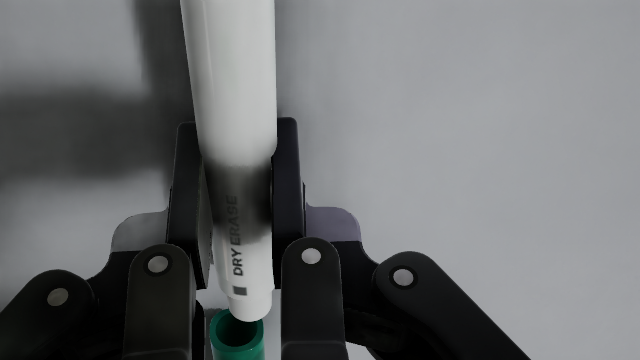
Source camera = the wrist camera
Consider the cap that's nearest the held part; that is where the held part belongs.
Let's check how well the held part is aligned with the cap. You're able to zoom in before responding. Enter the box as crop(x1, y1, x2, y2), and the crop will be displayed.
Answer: crop(110, 110, 360, 360)
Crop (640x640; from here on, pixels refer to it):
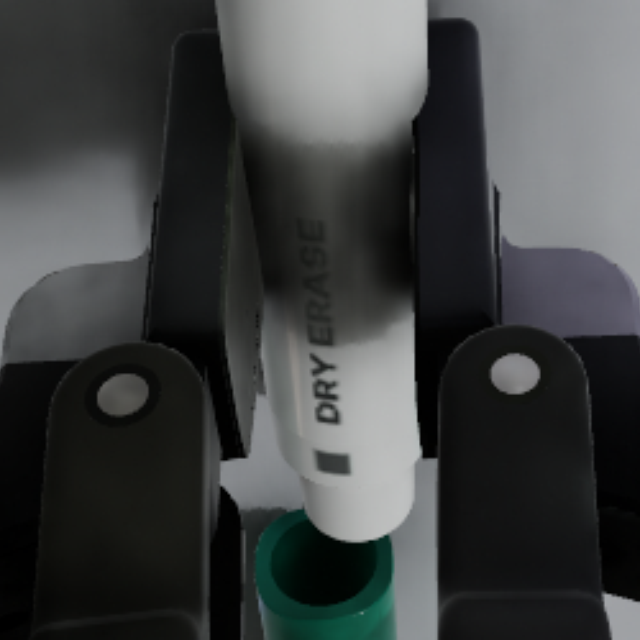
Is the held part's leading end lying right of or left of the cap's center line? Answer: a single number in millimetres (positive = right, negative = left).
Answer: 5.0
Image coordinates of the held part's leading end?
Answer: x=359, y=499
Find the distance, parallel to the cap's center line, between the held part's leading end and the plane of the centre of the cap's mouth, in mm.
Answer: 23.4 mm
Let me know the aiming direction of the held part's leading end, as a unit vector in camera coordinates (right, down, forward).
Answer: [-0.03, 0.73, 0.68]
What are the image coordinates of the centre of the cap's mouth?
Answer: x=324, y=559
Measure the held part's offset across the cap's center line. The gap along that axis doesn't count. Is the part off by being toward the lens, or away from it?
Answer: Toward the lens, 8.1 mm.
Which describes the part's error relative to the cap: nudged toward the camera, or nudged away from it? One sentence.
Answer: It's nudged toward the camera.
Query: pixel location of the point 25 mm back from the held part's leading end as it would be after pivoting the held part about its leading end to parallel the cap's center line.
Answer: x=348, y=362
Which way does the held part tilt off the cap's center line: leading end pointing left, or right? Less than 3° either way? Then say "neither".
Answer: neither
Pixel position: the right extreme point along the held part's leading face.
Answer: x=414, y=493
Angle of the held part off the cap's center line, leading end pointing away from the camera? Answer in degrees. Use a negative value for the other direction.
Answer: 0
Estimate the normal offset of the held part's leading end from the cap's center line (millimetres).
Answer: 9.6
